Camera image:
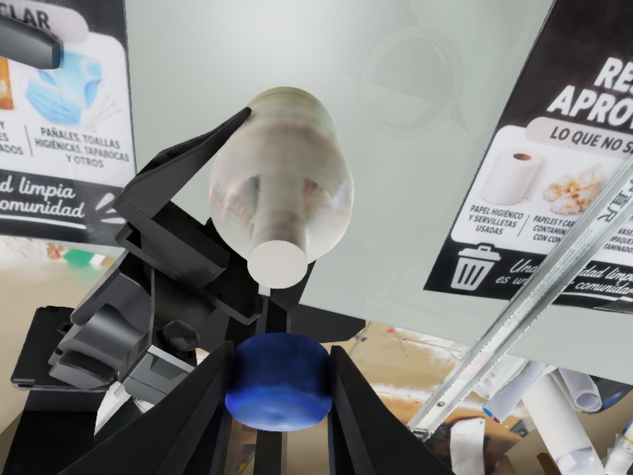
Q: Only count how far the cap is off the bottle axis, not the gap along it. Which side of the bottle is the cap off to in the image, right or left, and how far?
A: Right, 3.3 mm
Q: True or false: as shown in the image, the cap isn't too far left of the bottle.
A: True
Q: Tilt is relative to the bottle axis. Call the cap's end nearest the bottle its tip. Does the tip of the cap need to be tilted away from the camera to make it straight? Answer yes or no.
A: yes
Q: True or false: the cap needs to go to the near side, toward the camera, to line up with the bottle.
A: True
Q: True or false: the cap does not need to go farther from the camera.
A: True
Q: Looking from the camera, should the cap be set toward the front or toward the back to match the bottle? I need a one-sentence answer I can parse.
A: It should be set toward the front.
